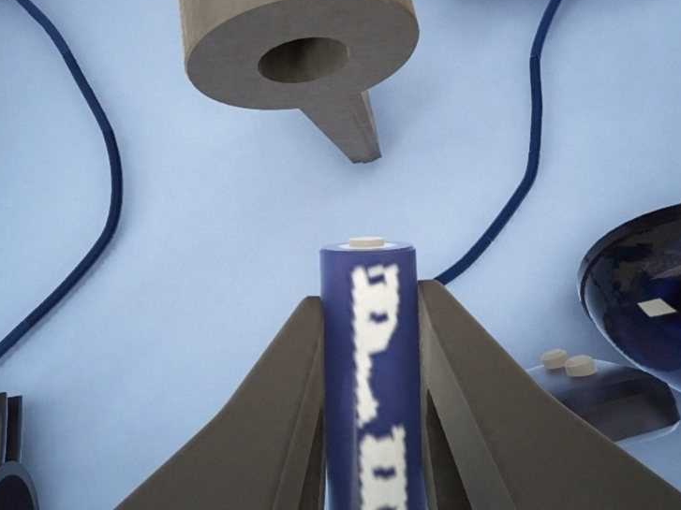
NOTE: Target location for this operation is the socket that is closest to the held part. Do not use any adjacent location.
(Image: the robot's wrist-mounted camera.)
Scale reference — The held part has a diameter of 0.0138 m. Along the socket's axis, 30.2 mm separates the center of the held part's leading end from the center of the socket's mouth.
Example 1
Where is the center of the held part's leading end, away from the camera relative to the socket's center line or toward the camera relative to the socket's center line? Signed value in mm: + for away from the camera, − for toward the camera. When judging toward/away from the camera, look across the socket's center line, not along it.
-1
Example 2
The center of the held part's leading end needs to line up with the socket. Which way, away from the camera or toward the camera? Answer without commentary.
Away
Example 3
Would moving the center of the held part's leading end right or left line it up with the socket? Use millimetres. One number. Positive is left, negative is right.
4
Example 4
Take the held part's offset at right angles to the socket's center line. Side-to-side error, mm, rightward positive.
4 mm
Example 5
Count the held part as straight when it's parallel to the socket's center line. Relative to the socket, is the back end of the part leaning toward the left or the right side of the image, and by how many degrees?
Toward the left side, 8 degrees
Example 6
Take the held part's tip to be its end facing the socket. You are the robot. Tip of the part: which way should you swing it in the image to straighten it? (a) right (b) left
b
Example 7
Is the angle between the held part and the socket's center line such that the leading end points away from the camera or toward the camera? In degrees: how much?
Toward, 16 degrees
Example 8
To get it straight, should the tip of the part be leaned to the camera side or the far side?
Lean it 16° to the far side.
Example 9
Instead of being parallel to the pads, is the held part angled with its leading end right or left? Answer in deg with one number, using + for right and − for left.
-1
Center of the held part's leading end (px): [366, 238]
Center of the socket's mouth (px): [304, 61]
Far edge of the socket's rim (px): [308, 81]
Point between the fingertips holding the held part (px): [370, 320]
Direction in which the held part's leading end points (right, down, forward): [-0.04, -1.00, 0.05]
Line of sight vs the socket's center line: 63 degrees
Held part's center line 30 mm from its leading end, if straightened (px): [411, 468]
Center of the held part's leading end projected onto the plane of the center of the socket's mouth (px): [330, 53]
